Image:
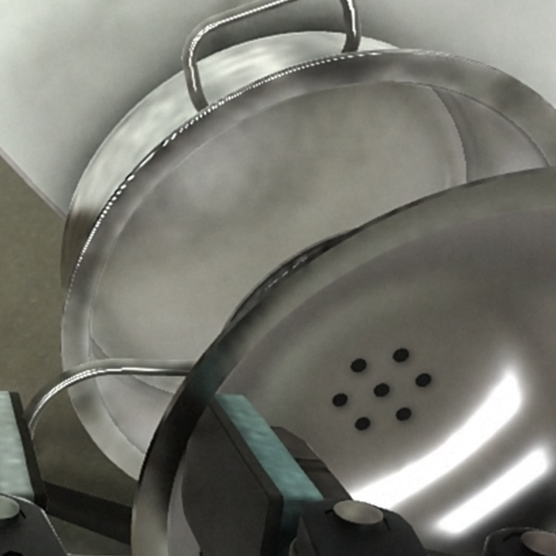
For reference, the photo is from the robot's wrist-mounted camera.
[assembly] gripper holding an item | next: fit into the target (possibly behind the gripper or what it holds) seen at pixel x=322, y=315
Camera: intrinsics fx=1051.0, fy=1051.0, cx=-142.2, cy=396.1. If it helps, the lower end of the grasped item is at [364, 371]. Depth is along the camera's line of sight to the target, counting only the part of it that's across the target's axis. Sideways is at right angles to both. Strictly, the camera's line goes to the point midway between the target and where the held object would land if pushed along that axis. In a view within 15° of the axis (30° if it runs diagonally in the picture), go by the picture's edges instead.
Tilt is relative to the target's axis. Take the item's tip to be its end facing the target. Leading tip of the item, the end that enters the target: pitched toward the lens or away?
Away
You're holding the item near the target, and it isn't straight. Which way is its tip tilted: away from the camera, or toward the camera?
away
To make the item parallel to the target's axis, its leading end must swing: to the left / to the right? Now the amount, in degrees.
Right, 2 degrees
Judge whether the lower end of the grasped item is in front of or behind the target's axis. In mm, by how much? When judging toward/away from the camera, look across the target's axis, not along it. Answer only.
Behind, 1.7 mm
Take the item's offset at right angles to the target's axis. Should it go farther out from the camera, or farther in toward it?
Farther in toward the camera, 1.7 mm.
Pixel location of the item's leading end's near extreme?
[280, 262]
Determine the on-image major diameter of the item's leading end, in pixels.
341 px
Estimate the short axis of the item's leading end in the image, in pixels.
258 px
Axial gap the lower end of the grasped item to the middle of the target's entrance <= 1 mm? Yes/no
No
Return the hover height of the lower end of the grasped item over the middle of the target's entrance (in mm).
17.9 mm
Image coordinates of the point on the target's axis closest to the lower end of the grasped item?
[361, 364]
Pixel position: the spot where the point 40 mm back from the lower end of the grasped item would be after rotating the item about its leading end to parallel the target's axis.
[477, 516]
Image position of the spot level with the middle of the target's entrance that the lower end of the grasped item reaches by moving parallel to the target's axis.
[326, 321]
